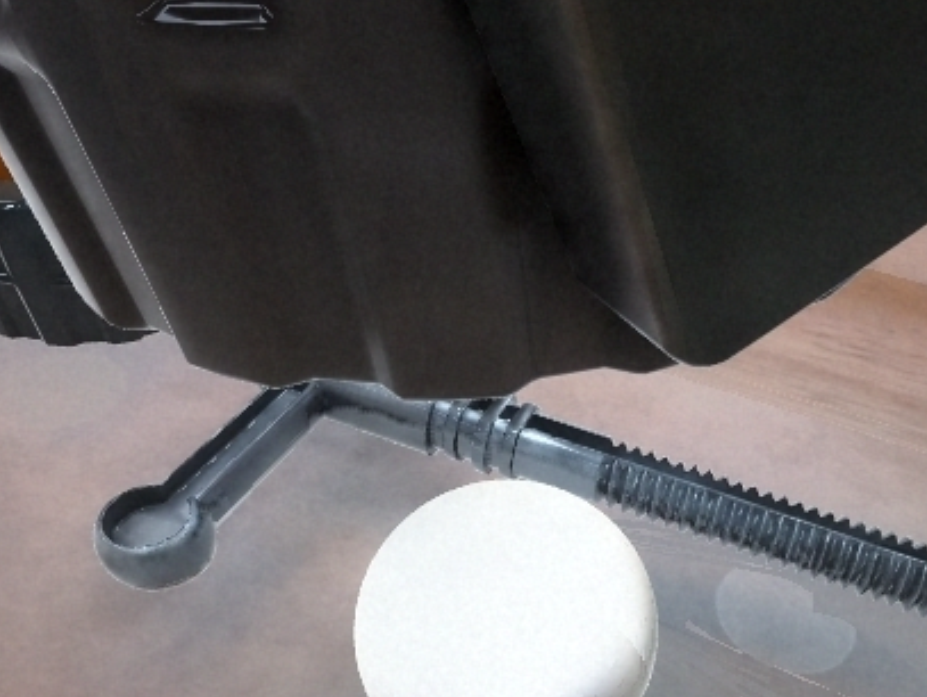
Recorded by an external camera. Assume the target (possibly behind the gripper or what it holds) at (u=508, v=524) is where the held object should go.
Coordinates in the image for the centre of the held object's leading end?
(494, 169)
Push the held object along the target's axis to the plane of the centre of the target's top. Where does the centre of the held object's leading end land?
(499, 489)
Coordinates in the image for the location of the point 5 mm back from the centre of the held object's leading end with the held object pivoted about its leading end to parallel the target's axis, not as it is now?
(493, 98)
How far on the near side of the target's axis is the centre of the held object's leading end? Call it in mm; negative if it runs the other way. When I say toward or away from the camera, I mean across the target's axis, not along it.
-5.5
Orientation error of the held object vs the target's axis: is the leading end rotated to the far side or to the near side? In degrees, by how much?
1.0° to the far side
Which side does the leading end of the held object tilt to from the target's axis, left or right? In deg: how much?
6.4° right
